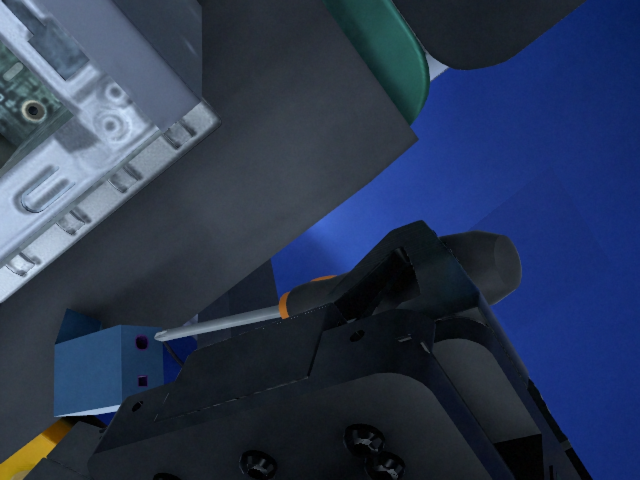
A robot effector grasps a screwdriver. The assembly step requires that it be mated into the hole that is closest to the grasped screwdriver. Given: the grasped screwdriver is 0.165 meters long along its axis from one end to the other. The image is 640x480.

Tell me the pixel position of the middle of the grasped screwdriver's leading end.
x=155, y=337
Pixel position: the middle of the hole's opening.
x=141, y=342
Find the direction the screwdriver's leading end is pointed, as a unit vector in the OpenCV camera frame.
[-0.74, 0.22, 0.64]
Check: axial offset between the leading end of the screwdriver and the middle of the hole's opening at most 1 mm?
No
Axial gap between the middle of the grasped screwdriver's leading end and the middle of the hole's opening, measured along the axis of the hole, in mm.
11 mm
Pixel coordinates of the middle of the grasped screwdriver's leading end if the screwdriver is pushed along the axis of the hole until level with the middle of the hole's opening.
x=140, y=341
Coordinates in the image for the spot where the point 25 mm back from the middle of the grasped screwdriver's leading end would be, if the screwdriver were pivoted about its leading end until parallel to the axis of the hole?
x=193, y=327
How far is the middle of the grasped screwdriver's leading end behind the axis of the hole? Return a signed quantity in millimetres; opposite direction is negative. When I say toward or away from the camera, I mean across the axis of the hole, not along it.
-1
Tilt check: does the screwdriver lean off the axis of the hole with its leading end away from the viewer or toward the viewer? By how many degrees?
Away, 1.6°
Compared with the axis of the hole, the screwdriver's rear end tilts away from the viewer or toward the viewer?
Toward
